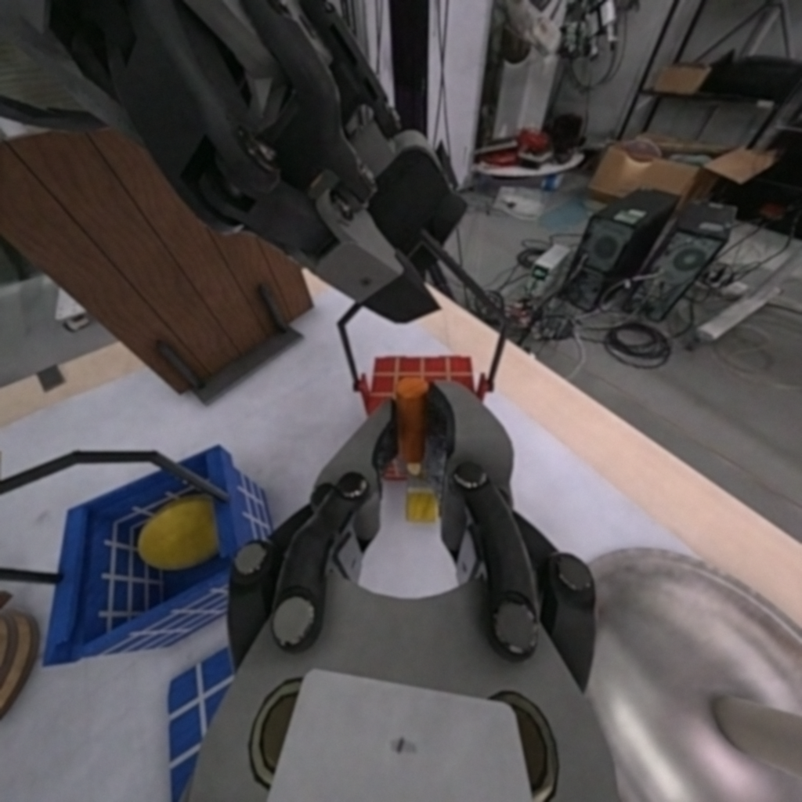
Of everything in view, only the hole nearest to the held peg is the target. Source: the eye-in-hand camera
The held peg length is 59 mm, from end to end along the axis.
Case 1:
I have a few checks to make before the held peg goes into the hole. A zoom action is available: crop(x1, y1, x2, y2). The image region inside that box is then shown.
crop(370, 420, 470, 520)
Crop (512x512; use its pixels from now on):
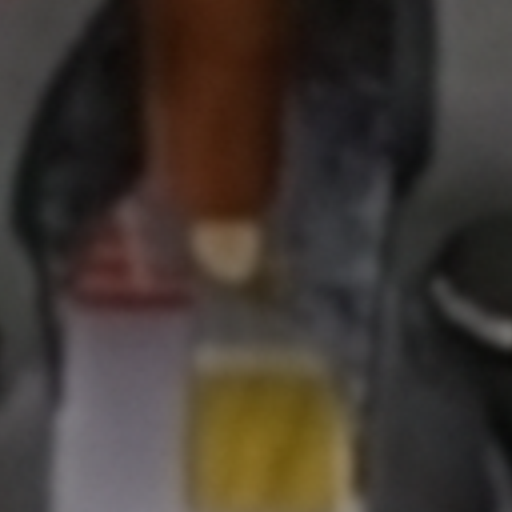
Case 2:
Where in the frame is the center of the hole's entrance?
(266, 276)
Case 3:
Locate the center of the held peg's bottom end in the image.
(225, 263)
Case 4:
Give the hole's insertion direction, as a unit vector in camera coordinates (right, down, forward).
[0.06, 0.59, 0.81]
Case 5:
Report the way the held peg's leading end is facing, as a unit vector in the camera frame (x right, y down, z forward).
[0.05, 0.74, 0.67]
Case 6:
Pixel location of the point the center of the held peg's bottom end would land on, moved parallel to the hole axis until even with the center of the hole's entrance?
(229, 330)
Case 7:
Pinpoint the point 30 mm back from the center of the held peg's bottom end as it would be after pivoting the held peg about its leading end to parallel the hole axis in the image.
(218, 129)
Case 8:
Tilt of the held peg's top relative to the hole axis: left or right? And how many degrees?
right, 1 degree
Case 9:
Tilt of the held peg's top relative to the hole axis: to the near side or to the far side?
far side
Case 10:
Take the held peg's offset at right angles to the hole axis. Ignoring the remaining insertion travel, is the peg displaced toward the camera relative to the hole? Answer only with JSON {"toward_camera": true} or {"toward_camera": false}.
{"toward_camera": true}
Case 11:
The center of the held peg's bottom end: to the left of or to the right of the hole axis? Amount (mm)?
left, 4.4 mm
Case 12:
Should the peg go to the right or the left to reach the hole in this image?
The right
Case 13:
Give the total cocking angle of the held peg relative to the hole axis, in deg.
11 degrees
